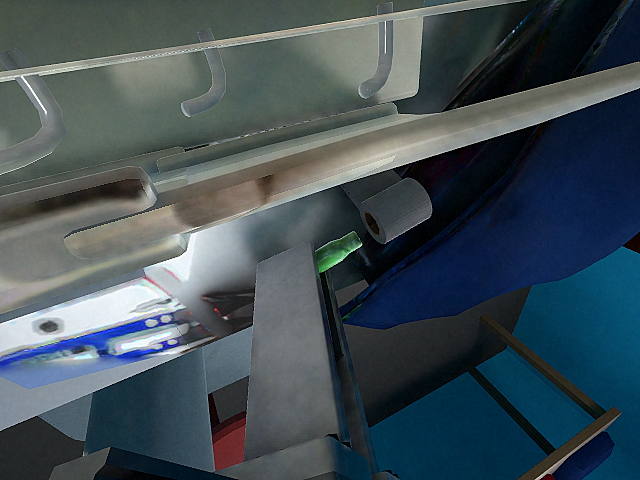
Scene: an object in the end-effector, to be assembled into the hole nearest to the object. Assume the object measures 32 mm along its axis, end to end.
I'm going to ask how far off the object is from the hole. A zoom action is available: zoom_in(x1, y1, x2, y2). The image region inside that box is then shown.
zoom_in(290, 200, 390, 300)
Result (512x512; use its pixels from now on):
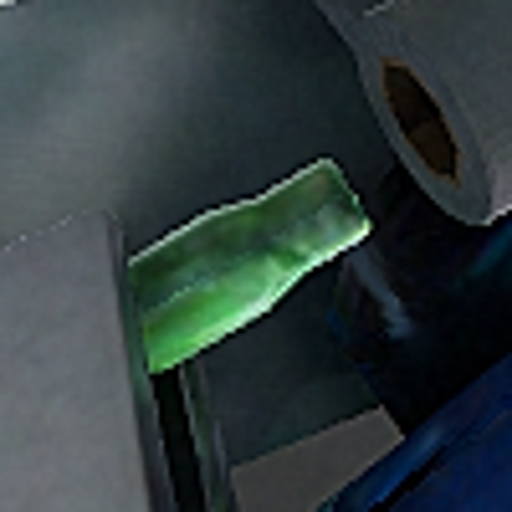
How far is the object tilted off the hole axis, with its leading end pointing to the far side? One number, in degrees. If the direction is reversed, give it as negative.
-16.1
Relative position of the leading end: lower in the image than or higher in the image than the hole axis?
Lower
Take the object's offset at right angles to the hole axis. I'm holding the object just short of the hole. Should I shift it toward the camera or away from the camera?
I should shift it toward the camera.
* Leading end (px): [351, 192]
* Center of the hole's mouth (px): [420, 121]
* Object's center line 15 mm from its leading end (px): [216, 273]
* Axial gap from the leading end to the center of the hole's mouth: 6 mm
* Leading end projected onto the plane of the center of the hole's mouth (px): [408, 160]
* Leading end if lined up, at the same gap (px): [360, 154]
